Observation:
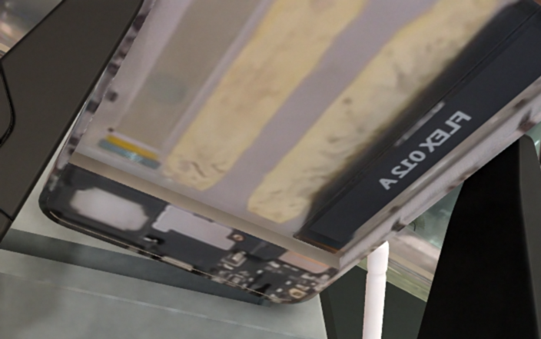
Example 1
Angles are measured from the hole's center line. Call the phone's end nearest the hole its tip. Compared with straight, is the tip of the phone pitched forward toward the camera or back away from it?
The tip is pitched back away from the camera.

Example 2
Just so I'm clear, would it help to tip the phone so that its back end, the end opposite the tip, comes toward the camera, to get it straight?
No

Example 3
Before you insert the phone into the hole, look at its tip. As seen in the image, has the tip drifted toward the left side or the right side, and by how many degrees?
The left side, 12 degrees

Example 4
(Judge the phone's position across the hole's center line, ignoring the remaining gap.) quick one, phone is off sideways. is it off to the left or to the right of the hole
to the right

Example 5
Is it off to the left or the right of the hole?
right
